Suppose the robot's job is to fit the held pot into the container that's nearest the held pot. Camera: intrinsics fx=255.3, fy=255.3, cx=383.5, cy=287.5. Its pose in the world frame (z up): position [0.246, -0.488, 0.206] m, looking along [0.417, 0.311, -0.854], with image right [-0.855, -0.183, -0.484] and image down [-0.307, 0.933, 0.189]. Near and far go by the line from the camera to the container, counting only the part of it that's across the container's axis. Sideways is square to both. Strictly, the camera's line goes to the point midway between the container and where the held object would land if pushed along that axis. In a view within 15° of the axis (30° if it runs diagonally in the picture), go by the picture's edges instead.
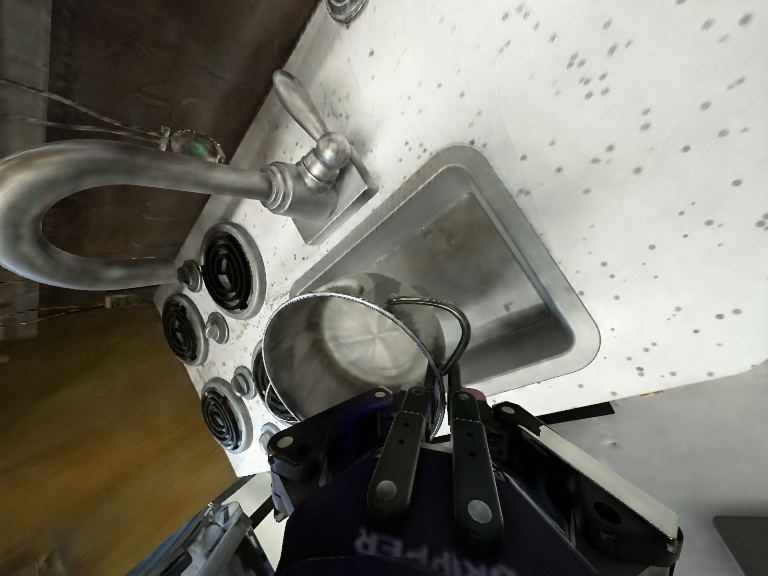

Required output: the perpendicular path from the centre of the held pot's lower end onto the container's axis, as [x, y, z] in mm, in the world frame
[-4.8, -11.5, 0.0]

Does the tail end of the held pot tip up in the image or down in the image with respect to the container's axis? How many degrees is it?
down, 13 degrees

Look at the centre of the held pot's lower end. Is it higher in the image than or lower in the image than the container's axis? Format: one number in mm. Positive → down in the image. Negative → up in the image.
+3.5

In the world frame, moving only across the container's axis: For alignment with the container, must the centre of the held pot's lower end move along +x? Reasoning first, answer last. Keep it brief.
Move down in the image ≈ -3.5 mm, along [-0.78, 0.63, 0.00]
Move farther from the camera ≈ -11.9 mm, along [0.63, 0.78, 0.00]
x: -3.5 × -0.78 + -11.9 × 0.63 = -4.8 mm
=> no

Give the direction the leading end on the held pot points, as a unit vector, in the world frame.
[0.19, -0.12, -0.97]

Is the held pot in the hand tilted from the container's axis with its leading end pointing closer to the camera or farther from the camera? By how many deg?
farther, 1 degree

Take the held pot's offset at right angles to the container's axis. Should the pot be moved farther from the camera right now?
No

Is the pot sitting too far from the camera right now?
Yes

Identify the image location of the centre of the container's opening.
(398, 315)

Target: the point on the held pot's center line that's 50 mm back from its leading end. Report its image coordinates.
(351, 373)

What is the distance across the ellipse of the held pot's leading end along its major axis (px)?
122 px

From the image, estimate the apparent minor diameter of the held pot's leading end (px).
98 px

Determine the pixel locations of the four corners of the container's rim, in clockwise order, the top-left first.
(293, 297), (458, 156), (584, 347), (360, 419)

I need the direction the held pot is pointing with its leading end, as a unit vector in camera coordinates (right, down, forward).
[0.33, -0.36, 0.87]

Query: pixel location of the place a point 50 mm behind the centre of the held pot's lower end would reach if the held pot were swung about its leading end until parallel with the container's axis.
(340, 360)

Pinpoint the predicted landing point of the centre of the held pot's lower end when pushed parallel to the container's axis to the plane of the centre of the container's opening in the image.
(392, 324)

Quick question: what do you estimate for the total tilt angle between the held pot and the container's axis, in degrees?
13 degrees
